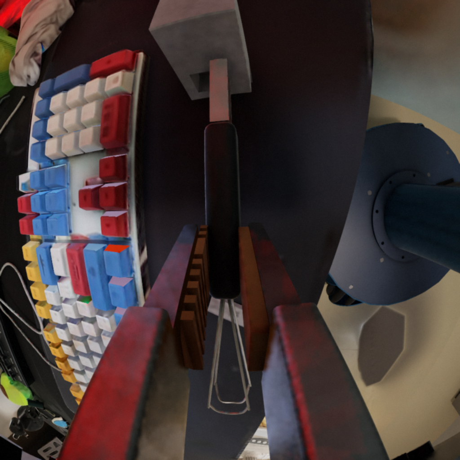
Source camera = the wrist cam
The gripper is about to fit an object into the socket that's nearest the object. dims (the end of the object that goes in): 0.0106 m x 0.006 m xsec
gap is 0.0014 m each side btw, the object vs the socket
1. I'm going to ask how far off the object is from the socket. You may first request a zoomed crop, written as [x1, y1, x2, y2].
[160, 0, 340, 180]
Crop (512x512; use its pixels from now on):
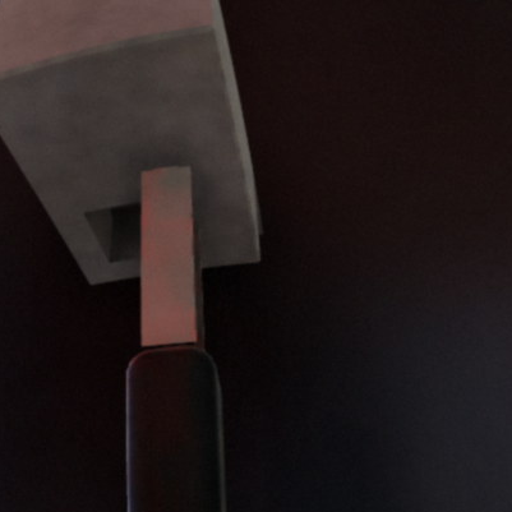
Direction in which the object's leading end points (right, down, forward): [-0.03, -1.00, -0.03]
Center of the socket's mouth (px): (123,234)
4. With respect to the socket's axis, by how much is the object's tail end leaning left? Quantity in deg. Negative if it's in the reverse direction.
-1
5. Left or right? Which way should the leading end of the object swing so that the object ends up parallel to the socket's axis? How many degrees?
Right, 1 degree
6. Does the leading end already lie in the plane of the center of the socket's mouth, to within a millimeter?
No
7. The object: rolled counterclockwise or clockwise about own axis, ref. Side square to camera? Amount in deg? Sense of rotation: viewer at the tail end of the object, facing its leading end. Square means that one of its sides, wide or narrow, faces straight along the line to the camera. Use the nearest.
Counterclockwise, 8 degrees
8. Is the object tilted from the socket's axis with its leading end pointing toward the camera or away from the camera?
Toward
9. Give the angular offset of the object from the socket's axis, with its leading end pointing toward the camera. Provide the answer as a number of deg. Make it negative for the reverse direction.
6
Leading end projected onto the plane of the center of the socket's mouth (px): (171,158)
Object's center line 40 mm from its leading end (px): (178,471)
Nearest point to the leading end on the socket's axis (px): (122,265)
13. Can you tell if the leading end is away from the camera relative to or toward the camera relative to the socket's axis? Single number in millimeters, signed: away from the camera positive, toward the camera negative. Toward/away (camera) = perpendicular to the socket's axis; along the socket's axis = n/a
-17.0
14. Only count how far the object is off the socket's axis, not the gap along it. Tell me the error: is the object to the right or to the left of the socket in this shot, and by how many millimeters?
To the right, 6.6 millimeters
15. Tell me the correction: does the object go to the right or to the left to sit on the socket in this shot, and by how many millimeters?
To the left, 6.6 millimeters
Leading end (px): (171,190)
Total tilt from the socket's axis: 6 degrees
